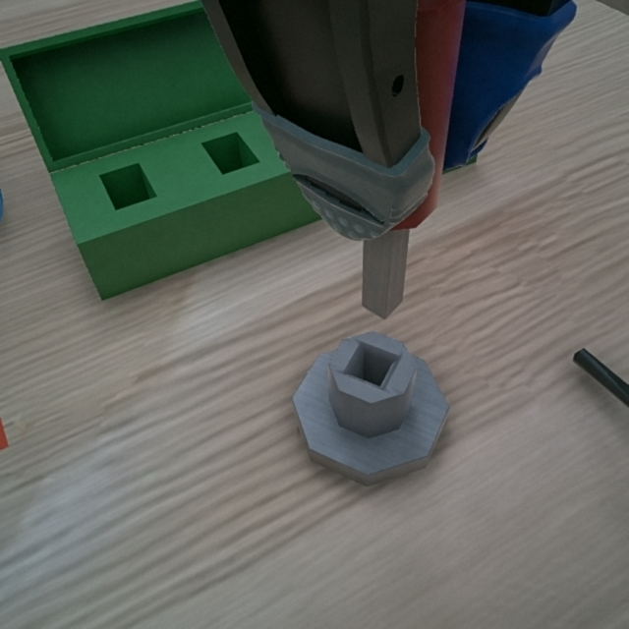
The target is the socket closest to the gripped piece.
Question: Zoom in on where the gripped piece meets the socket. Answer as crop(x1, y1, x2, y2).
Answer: crop(280, 190, 500, 410)
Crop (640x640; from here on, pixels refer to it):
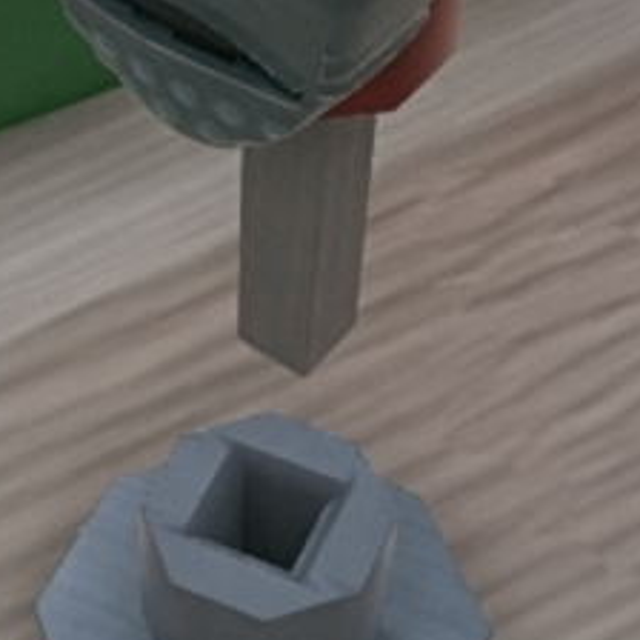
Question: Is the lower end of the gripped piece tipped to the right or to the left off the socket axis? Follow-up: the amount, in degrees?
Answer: 0.5 degrees right
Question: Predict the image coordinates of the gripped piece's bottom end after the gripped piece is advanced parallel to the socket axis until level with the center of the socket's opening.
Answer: (282, 524)
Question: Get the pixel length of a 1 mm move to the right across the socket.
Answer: 10.1
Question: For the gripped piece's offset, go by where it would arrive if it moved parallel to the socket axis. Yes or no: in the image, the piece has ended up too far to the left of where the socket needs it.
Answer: No
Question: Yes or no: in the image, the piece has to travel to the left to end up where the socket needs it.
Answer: Yes
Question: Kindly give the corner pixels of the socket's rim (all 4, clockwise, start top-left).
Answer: (237, 446), (346, 487), (299, 578), (187, 533)
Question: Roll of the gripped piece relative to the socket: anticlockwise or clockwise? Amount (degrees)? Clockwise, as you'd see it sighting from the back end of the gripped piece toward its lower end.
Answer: 12.1 degrees clockwise
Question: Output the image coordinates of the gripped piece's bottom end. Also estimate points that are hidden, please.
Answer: (295, 344)
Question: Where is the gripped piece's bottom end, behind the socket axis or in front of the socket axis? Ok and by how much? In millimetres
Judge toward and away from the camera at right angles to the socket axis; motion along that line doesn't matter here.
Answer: 1.5 mm in front
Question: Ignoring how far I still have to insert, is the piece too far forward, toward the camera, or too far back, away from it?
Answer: It's too far forward.
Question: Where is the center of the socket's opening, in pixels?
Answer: (267, 510)
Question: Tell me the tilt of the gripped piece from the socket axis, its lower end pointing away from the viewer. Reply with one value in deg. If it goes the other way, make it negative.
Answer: -0.1
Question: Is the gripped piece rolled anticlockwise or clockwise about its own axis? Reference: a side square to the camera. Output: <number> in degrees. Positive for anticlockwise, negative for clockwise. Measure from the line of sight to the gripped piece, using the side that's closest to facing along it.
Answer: -32.7
